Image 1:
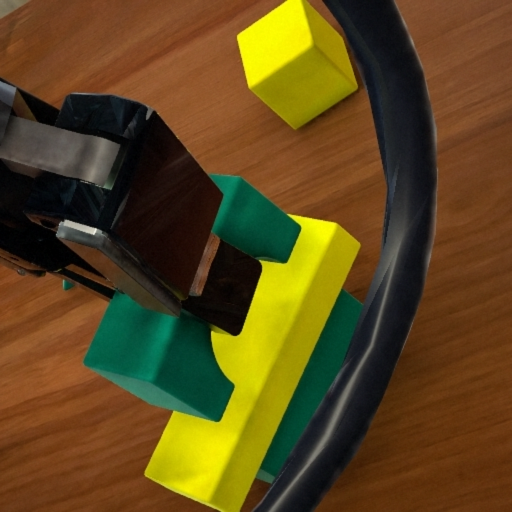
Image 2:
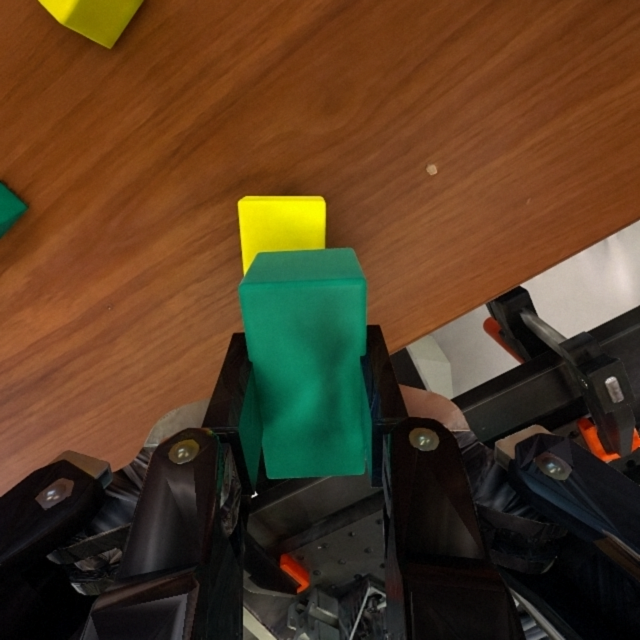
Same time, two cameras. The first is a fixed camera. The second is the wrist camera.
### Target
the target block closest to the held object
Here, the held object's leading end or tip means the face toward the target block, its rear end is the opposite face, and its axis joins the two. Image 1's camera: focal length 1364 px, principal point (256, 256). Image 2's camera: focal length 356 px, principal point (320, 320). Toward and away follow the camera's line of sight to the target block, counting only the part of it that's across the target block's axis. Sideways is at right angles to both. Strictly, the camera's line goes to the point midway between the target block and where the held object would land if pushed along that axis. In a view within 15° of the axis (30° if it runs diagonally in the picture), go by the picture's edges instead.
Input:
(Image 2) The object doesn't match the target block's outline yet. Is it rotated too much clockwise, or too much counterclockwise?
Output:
It's rotated too much counterclockwise.
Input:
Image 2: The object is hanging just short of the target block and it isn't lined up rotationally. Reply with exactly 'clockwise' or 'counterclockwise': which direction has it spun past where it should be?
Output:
counterclockwise
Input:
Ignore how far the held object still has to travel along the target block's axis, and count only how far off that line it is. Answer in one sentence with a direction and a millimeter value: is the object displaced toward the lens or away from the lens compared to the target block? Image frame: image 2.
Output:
It is displaced 4 mm toward the lens.
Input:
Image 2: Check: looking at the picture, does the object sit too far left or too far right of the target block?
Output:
Too far right
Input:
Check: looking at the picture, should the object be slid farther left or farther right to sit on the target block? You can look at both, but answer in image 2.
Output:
Farther left
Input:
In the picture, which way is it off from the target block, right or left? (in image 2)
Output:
right
